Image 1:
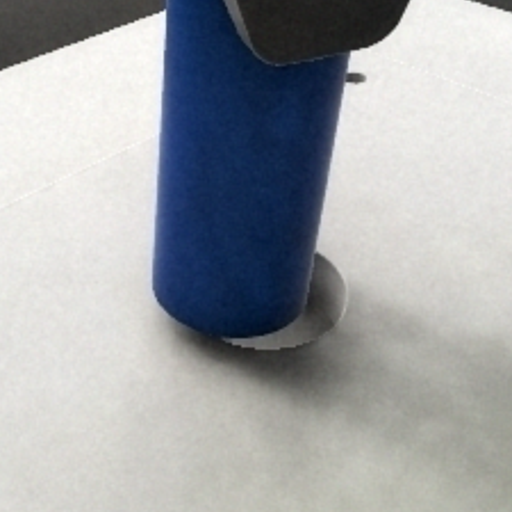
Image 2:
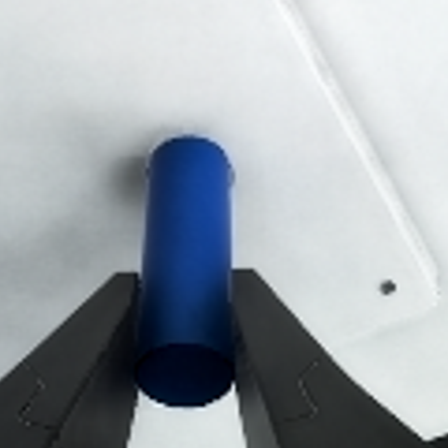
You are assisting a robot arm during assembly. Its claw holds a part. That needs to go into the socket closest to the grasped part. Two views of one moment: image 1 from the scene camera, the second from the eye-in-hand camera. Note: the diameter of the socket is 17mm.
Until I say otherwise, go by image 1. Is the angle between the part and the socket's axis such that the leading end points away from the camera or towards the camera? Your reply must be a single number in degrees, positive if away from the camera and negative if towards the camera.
-1
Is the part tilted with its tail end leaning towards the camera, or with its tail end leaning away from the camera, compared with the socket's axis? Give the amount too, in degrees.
Away, 1°
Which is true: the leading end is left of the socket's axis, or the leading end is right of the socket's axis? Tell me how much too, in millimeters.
Left, 3.5 mm
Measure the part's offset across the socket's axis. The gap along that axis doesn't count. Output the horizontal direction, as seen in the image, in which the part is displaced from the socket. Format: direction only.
left
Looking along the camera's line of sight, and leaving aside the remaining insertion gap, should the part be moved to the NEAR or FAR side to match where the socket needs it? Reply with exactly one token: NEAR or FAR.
FAR
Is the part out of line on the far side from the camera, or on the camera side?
On the camera side, 1.3 mm.
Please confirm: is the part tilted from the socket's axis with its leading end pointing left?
Yes
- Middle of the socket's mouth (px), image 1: (262, 287)
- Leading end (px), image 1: (228, 286)
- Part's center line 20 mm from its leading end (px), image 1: (248, 115)
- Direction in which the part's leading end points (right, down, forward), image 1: [-0.06, 0.86, 0.50]
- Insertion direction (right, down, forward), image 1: [0.03, 0.86, 0.52]
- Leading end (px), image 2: (189, 165)
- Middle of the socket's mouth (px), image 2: (189, 177)
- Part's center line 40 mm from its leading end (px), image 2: (185, 331)
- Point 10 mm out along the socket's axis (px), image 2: (189, 209)
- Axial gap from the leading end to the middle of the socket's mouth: 1.1 mm
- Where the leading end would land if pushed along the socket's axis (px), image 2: (189, 161)
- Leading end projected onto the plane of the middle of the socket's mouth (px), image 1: (228, 295)
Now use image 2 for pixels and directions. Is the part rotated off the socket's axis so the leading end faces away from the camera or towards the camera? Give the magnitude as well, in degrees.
Towards, 5°
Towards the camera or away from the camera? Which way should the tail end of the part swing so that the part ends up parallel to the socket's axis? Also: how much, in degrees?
Towards, 5°
